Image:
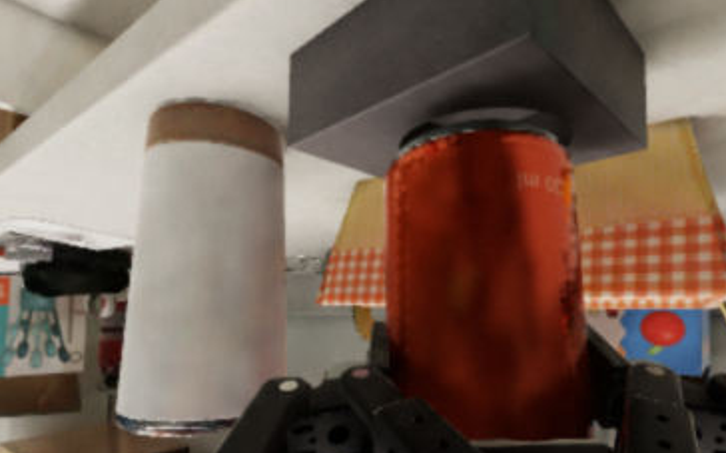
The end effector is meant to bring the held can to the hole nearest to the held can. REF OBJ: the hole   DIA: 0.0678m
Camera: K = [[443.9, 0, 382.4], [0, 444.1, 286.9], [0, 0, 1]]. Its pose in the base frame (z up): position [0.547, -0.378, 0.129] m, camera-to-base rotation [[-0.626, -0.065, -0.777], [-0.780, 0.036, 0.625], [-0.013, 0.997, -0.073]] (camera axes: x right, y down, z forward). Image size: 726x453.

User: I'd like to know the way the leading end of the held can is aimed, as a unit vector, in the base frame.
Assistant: [-0.04, 0.07, -1.00]
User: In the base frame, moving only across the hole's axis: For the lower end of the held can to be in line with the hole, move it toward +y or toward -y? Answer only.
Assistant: +y
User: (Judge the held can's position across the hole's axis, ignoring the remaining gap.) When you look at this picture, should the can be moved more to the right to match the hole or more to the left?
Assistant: right
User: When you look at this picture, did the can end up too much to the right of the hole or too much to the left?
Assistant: left
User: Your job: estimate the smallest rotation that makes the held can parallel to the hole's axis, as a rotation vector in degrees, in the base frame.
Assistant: [-4, -2, 0]
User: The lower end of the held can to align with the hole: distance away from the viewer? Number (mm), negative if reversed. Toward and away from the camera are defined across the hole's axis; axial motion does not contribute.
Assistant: +18.3
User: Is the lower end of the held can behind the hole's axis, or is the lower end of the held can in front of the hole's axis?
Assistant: in front
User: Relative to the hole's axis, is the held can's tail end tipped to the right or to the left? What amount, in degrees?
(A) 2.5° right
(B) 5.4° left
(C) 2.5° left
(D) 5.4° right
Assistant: A
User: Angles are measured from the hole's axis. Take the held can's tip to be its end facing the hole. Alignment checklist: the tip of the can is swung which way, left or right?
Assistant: left
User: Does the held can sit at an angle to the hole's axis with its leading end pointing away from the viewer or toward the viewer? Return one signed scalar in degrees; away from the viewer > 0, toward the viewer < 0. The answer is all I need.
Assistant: +4.0
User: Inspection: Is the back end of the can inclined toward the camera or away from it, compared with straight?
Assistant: The back end is inclined 4.0° toward the camera.
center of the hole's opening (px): [482, 147]
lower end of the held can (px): [473, 154]
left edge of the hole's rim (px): [400, 153]
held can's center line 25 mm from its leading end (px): [476, 220]
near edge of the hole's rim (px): [483, 108]
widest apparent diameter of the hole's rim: 174 px
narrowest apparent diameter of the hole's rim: 65 px
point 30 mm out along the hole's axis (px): [483, 220]
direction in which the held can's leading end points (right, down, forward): [-0.02, -0.99, 0.15]
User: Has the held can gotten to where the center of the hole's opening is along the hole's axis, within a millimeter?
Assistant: no
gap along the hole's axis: 9.6 mm
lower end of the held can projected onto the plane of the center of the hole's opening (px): [473, 129]
